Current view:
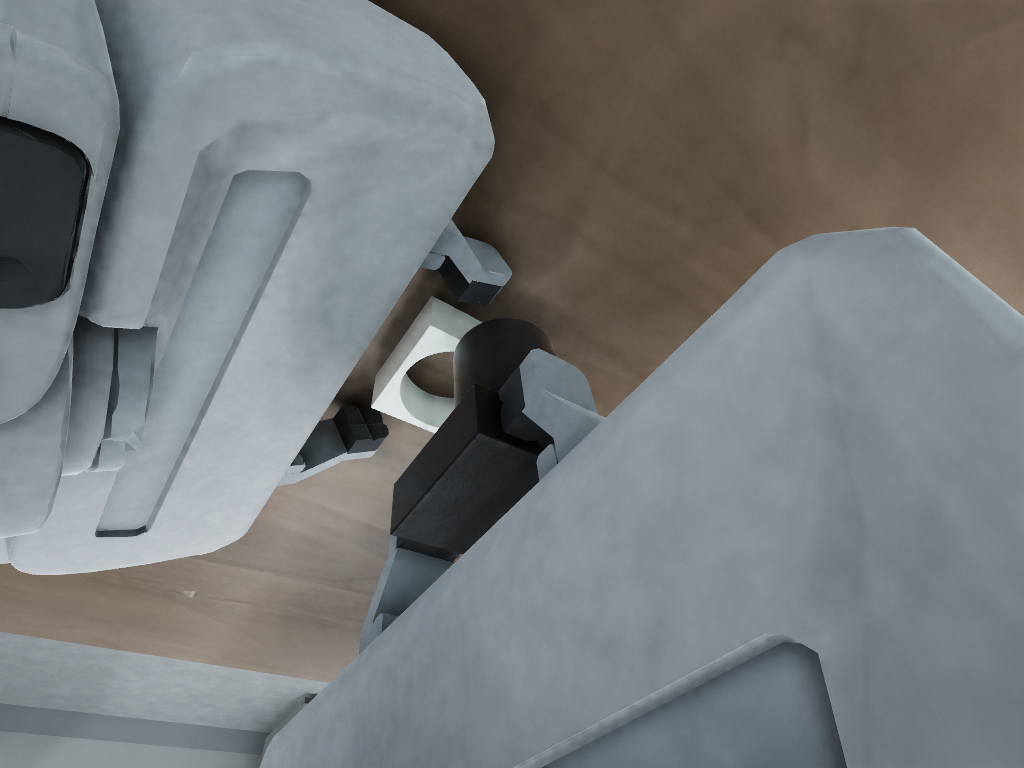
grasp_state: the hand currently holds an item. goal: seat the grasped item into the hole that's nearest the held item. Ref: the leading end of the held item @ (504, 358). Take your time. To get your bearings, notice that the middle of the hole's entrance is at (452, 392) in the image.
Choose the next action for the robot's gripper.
Shift the item 19.9 mm to the left and 23.6 mm away from the viewer. Then push it straight in.
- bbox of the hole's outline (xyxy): [399, 351, 504, 428]
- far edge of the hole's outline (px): (456, 428)
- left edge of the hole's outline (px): (400, 395)
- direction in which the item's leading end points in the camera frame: [-0.10, -0.66, 0.74]
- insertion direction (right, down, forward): [-0.09, -0.66, 0.75]
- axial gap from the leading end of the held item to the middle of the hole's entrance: 9.7 mm
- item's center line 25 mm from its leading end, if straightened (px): (509, 407)
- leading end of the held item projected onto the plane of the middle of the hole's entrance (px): (502, 342)
